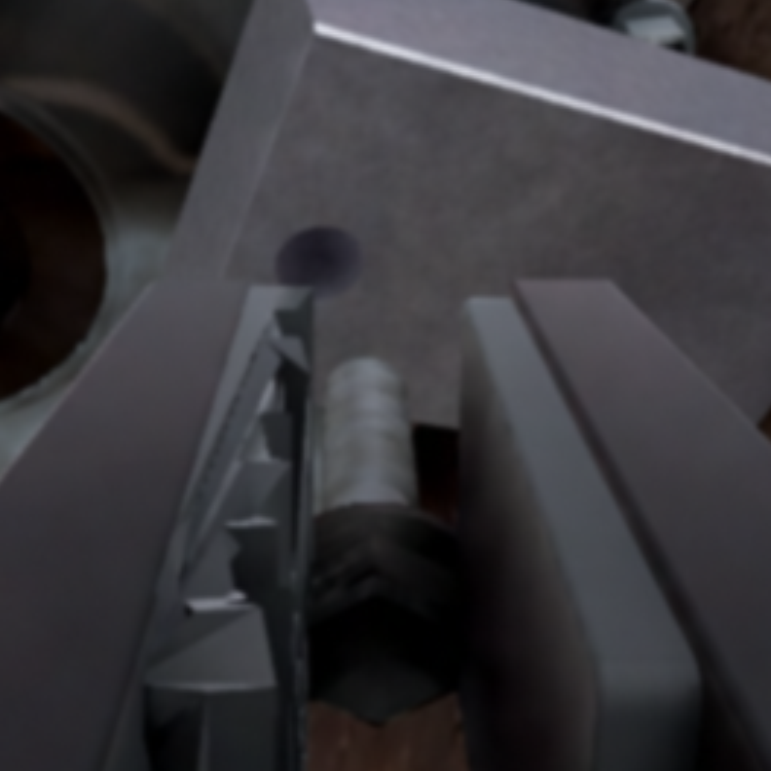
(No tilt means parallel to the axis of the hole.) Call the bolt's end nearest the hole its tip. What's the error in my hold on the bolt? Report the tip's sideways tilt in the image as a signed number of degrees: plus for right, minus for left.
6°
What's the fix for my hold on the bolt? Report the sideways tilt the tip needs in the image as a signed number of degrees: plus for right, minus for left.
-6°
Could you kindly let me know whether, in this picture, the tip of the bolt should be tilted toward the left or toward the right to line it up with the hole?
The tip should be tilted toward the left.
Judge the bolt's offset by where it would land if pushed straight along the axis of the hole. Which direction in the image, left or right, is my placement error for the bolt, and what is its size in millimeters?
Right, 0.9 mm
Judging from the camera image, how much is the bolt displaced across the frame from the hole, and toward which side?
0.9 mm toward the right
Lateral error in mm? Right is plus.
0.9 mm
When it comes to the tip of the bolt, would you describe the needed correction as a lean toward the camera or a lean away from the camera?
Toward
